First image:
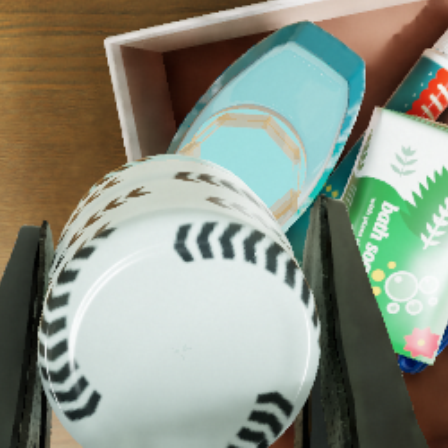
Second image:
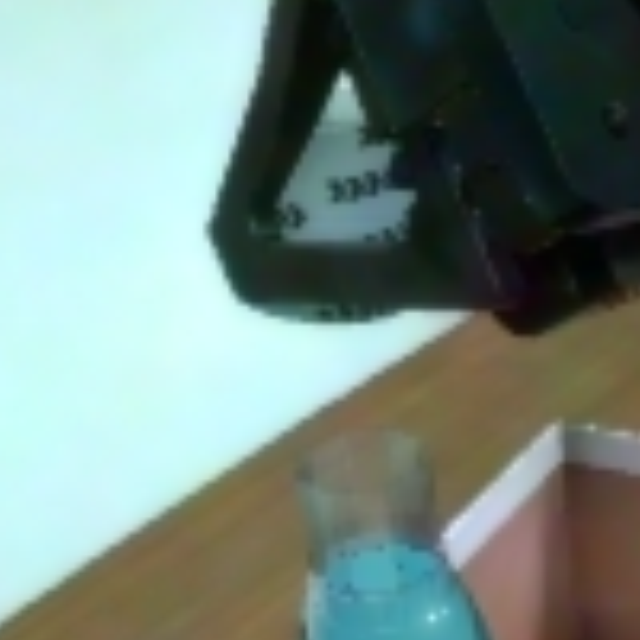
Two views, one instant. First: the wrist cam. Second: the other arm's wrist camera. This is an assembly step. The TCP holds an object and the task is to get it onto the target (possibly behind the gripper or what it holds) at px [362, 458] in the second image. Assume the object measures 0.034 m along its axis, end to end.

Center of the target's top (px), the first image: [237, 181]
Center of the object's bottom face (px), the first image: [170, 258]
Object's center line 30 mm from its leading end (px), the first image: [180, 338]
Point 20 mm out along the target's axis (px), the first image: [228, 197]
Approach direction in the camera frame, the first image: [0.11, -0.07, 0.99]
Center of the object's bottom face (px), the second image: [327, 295]
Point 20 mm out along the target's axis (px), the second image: [346, 366]
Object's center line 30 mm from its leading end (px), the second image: [336, 127]
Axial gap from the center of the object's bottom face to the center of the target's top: 39.0 mm
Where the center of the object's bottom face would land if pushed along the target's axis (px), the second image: [359, 485]
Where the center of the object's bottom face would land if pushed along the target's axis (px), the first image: [202, 212]
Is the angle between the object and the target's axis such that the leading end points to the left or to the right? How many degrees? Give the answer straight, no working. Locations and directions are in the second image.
Left, 11 degrees
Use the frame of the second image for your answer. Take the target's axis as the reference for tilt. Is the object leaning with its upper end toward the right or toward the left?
Its upper end is leaning toward the right.
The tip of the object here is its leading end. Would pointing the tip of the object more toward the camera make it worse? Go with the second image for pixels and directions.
Yes
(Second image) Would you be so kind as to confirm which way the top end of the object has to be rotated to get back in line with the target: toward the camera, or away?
Toward
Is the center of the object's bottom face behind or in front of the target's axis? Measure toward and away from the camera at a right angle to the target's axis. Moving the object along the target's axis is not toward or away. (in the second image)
In front
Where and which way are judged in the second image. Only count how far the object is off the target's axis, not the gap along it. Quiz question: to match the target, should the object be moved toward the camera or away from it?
Away from it
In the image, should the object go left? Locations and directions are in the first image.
No
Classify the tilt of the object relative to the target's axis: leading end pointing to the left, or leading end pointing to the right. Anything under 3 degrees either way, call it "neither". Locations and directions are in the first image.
Left
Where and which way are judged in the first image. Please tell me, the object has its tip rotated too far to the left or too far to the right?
Too far to the left.
